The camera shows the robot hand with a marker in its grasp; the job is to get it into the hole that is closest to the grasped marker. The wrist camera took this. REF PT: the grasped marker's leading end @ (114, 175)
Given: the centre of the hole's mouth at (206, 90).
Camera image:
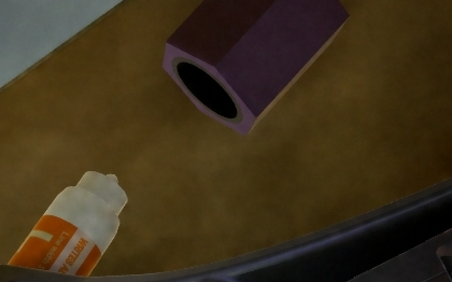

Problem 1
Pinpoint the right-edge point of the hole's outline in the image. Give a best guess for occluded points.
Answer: (235, 117)
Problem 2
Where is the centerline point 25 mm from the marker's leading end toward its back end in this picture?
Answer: (59, 254)
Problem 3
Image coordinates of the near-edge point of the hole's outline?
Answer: (215, 81)
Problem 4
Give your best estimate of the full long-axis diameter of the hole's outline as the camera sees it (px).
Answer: 79 px
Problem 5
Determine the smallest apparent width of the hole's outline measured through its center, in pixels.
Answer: 25 px
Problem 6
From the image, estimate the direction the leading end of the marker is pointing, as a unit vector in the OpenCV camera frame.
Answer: [0.54, -0.77, 0.33]
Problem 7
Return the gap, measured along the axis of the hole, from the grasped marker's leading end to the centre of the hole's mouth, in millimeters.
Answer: 35.1 mm
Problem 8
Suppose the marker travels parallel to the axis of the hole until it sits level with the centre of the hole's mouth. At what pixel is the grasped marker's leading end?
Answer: (208, 73)
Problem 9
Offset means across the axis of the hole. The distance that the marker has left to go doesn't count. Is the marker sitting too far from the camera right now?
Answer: No
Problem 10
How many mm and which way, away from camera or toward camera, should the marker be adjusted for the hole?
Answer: 10.9 mm away from the camera.
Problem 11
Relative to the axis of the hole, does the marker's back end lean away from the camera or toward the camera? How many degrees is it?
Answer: toward, 16 deg
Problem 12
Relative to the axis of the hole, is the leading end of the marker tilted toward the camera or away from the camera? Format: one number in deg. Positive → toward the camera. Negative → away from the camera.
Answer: -16
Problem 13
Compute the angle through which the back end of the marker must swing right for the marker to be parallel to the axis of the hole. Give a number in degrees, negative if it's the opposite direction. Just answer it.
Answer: -7
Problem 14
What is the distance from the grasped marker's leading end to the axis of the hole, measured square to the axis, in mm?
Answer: 11.2 mm
